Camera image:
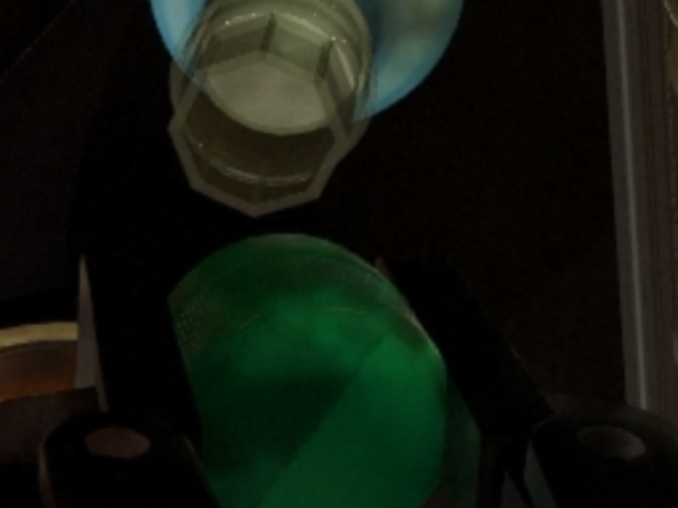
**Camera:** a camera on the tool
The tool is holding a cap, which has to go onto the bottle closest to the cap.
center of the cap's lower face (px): (277, 357)
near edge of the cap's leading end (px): (303, 234)
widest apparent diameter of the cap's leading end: 260 px
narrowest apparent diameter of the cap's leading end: 240 px
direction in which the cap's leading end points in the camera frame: [-0.04, -0.24, 0.97]

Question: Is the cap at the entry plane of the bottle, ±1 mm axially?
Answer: no
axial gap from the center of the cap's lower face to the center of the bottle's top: 38.3 mm
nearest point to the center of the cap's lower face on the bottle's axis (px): (214, 276)
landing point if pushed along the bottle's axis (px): (308, 202)

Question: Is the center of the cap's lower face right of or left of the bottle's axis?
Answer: right

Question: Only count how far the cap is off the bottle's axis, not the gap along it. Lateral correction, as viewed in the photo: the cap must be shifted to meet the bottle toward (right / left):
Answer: Left

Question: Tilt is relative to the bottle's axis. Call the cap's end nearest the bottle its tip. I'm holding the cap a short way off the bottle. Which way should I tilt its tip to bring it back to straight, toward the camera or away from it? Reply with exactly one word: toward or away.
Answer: toward

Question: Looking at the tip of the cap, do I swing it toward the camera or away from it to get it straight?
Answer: Toward

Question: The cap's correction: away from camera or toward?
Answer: Toward the camera.

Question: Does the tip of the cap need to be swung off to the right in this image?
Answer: Yes.

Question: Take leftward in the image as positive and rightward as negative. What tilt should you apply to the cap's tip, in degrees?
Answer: -13°
